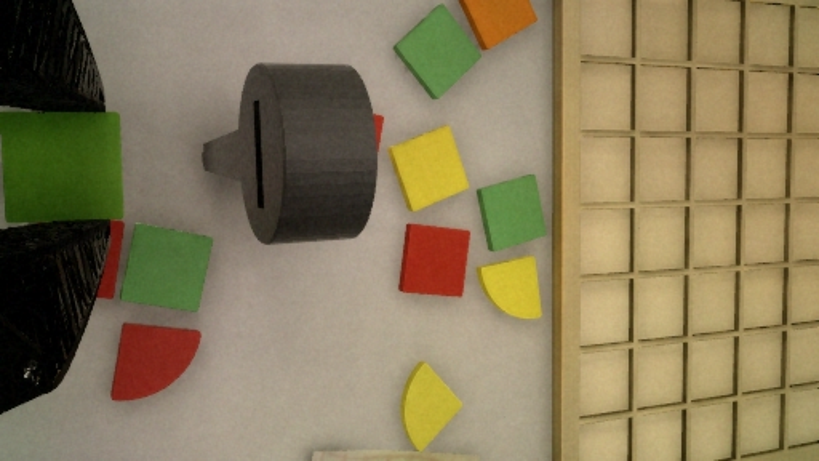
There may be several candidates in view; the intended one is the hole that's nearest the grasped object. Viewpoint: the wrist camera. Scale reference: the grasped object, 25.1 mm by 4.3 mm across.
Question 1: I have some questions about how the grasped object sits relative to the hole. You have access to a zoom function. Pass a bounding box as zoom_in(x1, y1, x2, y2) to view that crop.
zoom_in(0, 0, 440, 440)
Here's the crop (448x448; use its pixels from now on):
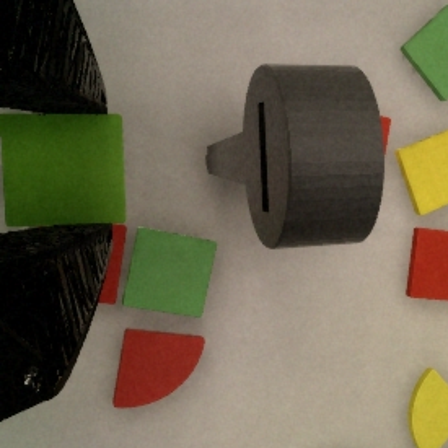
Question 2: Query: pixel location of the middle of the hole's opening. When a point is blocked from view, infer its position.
[263, 157]
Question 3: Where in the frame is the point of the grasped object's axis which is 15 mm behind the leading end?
[54, 169]
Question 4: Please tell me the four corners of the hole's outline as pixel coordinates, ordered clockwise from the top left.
[258, 103], [264, 101], [268, 212], [262, 211]
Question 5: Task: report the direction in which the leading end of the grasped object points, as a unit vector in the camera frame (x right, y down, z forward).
[0.95, -0.04, 0.29]
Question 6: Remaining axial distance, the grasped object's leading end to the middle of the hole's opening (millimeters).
32.4 mm
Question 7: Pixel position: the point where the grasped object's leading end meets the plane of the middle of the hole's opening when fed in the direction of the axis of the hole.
[262, 164]
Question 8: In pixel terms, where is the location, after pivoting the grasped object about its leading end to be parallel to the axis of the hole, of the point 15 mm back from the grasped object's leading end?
[53, 170]
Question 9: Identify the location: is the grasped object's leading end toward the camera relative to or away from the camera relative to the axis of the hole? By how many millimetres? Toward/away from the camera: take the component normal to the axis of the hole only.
Away, 1.5 mm
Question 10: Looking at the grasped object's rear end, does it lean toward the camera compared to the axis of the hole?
No
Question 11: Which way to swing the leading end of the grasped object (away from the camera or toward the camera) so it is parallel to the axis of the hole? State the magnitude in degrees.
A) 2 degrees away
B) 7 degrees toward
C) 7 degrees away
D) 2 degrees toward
C
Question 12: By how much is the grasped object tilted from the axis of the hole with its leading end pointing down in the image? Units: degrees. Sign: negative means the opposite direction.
1
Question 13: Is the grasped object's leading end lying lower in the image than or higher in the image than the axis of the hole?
Lower
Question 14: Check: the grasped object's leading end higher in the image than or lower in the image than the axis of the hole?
Lower
